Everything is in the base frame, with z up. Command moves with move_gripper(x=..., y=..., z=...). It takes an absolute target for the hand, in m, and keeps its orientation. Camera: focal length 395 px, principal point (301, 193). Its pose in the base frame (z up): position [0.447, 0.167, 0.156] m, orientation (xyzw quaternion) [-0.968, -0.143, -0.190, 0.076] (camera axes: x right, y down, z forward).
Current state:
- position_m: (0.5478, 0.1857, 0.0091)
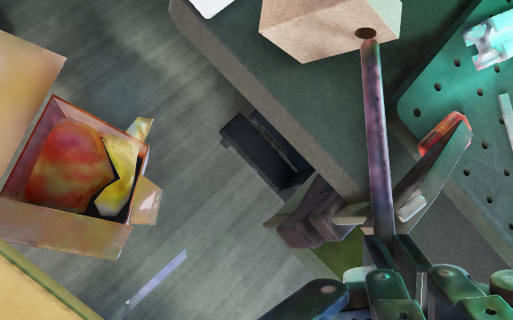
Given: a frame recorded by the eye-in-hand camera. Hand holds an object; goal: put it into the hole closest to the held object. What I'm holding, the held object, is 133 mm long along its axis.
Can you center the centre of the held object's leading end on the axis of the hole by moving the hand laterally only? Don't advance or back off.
move_gripper(x=0.5437, y=0.1851, z=0.0118)
